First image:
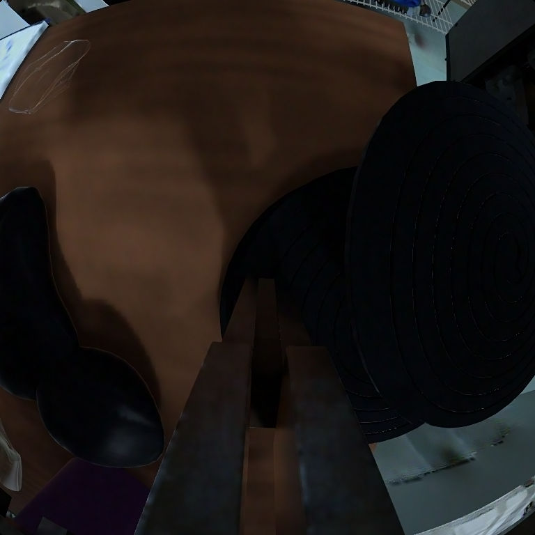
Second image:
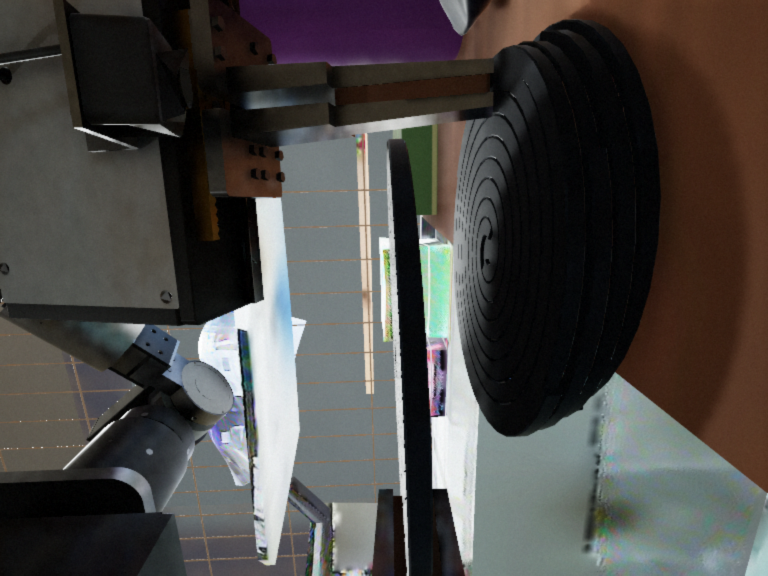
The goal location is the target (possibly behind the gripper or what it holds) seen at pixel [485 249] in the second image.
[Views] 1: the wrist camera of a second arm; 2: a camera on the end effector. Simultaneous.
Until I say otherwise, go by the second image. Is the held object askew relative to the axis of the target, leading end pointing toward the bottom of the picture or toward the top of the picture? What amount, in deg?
Up, 1°

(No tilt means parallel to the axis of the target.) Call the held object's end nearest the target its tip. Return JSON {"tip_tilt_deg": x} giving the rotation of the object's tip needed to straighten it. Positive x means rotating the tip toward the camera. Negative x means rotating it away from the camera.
{"tip_tilt_deg": -2}

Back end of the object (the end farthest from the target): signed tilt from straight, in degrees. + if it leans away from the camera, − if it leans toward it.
2°

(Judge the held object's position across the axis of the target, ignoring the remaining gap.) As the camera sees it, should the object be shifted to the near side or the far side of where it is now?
the far side

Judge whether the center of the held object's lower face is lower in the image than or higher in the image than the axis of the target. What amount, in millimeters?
Lower, 33 mm
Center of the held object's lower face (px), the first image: (504, 258)
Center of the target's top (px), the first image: (393, 320)
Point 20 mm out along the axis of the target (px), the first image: (423, 334)
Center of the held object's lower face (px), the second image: (409, 357)
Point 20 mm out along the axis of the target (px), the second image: (425, 251)
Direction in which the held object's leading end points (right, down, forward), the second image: [1.00, -0.04, -0.01]
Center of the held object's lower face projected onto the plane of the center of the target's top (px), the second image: (506, 354)
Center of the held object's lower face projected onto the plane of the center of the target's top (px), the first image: (453, 258)

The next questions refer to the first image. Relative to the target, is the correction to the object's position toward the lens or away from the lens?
Toward the lens

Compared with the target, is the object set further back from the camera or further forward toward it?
Further back

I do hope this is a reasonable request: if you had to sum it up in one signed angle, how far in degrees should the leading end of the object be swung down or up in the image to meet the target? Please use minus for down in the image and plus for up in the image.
-2°
